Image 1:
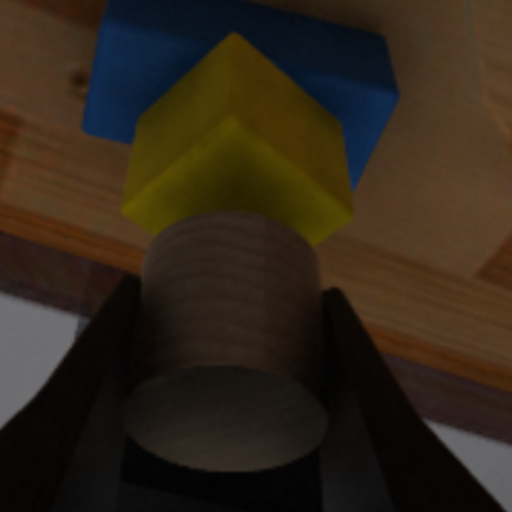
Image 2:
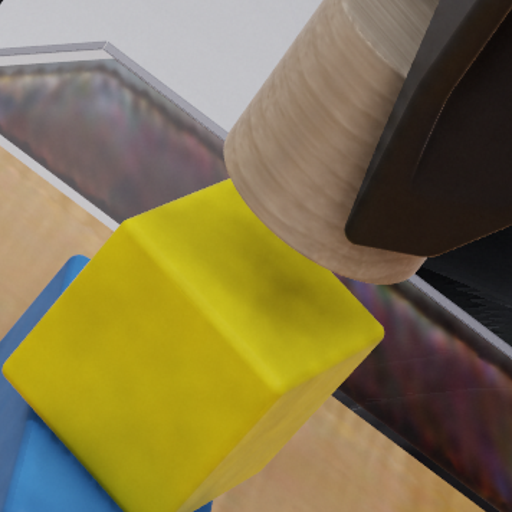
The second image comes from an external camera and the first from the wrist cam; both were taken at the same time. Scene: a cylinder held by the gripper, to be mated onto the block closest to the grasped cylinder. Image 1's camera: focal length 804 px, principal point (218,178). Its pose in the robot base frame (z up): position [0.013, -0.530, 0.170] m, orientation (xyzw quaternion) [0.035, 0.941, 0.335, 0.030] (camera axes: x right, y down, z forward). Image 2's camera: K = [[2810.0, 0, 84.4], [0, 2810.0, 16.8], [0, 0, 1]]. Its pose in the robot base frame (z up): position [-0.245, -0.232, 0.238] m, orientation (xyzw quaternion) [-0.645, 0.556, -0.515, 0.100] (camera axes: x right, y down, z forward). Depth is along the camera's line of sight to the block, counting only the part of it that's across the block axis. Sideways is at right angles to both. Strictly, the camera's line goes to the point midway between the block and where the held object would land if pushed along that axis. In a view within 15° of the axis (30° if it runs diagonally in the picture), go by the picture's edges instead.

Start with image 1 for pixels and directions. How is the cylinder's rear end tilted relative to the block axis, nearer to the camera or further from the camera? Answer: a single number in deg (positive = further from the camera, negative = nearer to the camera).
4.4

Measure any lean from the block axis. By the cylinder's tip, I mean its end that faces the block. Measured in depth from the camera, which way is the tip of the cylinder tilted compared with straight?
Toward the camera

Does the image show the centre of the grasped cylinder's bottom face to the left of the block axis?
Yes

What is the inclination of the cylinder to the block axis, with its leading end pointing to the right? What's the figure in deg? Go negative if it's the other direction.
0.7
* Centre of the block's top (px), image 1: (236,217)
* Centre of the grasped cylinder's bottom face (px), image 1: (231,271)
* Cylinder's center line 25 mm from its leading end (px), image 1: (225,399)
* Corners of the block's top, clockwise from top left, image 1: (115,214), (230,117), (358,220), (242,299)
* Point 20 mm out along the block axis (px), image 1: (234,297)
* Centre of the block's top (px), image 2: (261,275)
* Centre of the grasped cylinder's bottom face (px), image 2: (322,201)
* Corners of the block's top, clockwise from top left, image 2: (122,216), (240,169), (392,331), (283,391)
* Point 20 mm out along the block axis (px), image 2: (350,174)
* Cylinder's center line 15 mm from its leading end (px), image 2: (383,119)
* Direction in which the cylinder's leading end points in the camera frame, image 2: [-0.49, 0.74, 0.47]
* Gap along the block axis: 1.40 cm
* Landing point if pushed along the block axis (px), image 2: (260,271)
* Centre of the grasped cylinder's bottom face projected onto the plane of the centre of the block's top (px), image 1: (233,217)
